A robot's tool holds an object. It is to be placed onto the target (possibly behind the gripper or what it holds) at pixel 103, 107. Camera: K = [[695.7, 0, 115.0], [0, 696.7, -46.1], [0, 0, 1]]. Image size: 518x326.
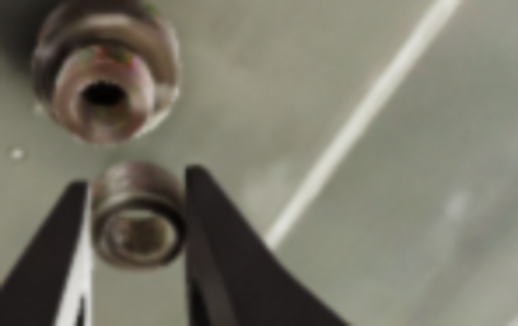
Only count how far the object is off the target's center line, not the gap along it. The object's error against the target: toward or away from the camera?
Away
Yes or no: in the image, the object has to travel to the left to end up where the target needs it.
Yes
